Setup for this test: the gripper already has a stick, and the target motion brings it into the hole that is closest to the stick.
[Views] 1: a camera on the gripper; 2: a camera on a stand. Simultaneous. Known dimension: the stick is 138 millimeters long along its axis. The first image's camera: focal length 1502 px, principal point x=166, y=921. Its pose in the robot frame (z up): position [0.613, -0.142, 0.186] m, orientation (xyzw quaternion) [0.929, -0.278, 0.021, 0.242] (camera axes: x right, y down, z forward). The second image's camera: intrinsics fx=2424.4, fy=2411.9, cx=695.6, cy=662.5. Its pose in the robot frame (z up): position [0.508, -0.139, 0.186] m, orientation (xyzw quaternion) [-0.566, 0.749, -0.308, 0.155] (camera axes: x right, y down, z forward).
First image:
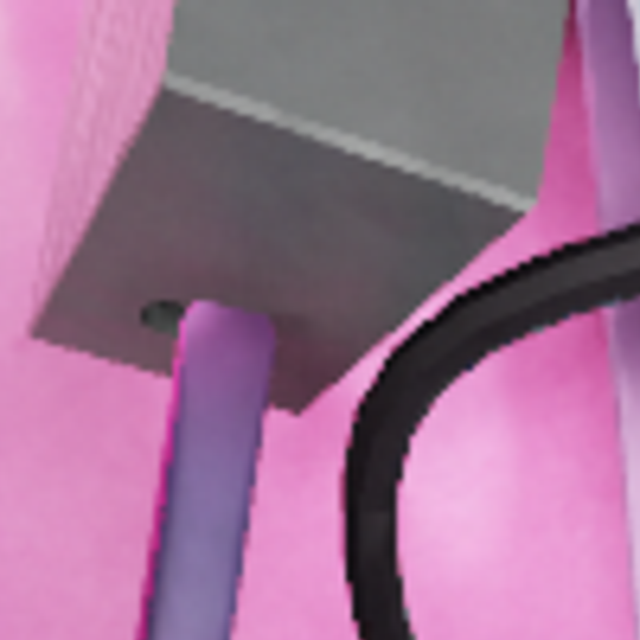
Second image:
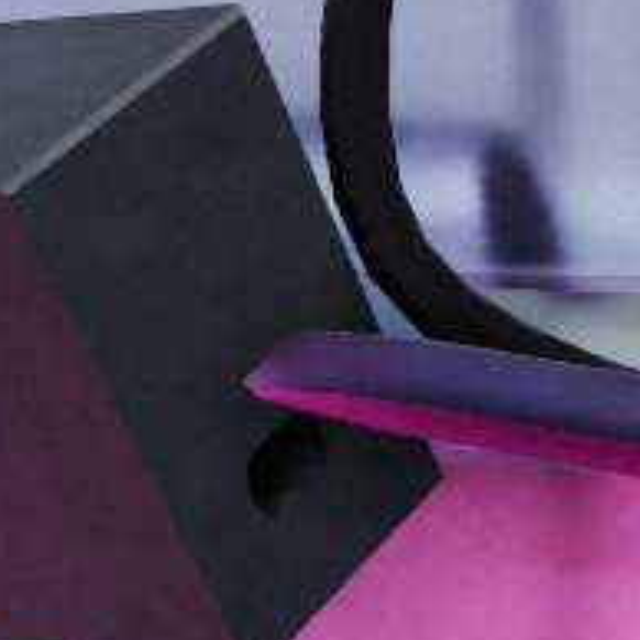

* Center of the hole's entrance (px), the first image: x=193, y=325
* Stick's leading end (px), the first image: x=232, y=309
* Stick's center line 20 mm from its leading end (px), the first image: x=192, y=583
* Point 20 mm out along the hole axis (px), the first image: x=153, y=570
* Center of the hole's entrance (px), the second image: x=288, y=464
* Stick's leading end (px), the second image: x=268, y=361
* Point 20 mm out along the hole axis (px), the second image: x=509, y=478
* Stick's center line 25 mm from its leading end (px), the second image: x=588, y=416
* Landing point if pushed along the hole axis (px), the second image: x=247, y=360
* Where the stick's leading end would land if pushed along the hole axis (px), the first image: x=236, y=283

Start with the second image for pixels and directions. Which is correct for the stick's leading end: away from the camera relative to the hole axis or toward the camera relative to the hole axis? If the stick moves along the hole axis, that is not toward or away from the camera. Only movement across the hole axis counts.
Toward

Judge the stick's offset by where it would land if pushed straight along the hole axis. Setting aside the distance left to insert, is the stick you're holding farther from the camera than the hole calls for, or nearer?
Nearer

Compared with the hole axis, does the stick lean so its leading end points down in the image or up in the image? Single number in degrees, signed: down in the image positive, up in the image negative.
-6.4

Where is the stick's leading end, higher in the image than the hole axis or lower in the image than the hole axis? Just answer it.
Higher

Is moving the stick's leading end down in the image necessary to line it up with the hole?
Yes

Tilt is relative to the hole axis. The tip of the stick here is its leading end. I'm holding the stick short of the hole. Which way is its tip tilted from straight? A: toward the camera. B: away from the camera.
A

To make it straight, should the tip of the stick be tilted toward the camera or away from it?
The tip should be tilted 9.7° away from the camera.
